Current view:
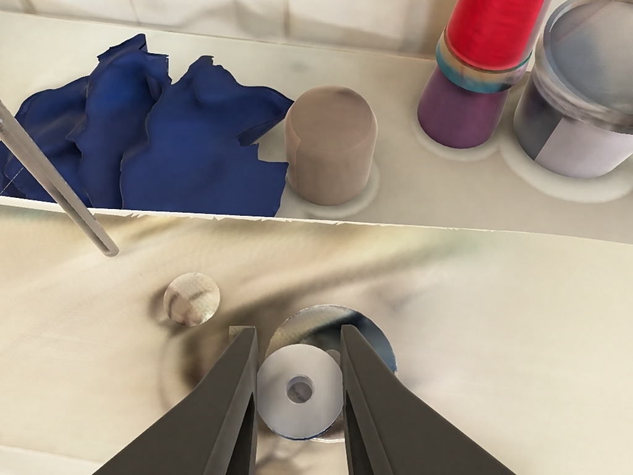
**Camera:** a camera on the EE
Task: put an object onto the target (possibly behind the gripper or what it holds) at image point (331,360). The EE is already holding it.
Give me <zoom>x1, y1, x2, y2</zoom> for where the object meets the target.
<zoom>220, 300, 370, 450</zoom>
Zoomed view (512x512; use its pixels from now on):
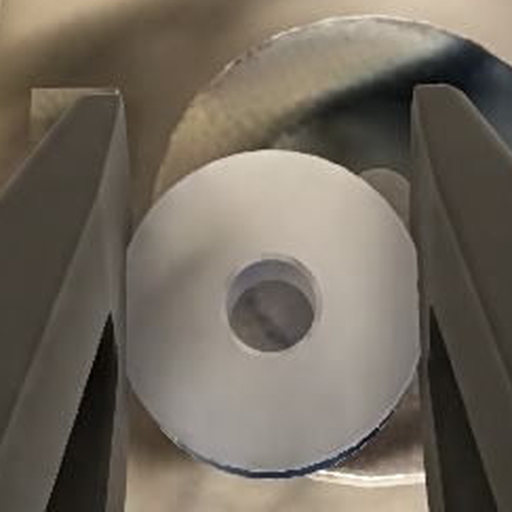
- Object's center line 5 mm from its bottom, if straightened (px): x=271, y=312

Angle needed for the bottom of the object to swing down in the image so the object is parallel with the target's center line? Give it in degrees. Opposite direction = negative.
+0.2
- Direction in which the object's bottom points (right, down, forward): [-0.02, 0.41, 0.91]
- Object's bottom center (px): x=272, y=323

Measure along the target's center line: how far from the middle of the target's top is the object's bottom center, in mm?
Hard to tell from nearly end-on: about 0 to 6 mm. A look from the side would help.
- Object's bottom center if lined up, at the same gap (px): x=381, y=196
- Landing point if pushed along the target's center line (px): x=273, y=330

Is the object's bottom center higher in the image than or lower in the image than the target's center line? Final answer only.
Lower

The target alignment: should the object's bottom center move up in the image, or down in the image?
Up
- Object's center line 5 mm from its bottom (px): x=271, y=313
